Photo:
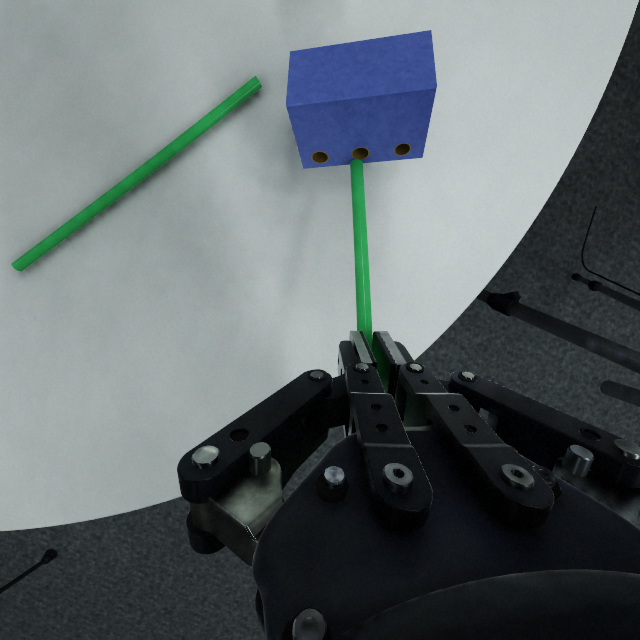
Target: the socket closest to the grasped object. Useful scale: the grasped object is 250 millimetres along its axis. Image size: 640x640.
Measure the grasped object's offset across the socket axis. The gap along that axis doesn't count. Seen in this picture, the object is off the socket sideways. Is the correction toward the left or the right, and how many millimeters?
Toward the right, 2.7 mm
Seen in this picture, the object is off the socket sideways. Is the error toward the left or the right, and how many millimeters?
Toward the left, 2.7 mm
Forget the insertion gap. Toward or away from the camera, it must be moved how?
Toward the camera
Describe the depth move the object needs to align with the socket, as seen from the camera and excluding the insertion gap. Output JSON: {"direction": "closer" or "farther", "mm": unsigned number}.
{"direction": "closer", "mm": 6.1}
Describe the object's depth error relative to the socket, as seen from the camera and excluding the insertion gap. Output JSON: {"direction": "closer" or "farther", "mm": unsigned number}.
{"direction": "farther", "mm": 6.1}
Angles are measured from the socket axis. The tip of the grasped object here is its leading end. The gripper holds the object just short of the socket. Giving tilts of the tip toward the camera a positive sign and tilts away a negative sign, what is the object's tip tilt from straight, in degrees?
-2°
